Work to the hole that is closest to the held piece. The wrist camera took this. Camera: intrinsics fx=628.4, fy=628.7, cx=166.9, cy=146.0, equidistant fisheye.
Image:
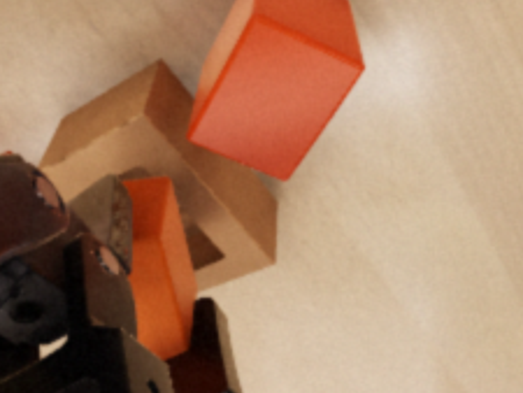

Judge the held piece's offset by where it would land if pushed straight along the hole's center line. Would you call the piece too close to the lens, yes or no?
Yes
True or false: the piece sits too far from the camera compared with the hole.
False
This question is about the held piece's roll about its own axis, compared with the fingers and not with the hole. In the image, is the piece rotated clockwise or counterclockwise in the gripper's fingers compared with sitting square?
clockwise
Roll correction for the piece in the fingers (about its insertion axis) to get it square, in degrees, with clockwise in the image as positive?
-21°
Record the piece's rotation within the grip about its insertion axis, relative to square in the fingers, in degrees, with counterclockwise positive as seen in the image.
-21°
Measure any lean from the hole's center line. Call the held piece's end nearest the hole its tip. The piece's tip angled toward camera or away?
away
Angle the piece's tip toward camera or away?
toward
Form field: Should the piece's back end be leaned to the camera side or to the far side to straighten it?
The back end should be leaned 12° to the far side.
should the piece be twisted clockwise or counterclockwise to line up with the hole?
counterclockwise
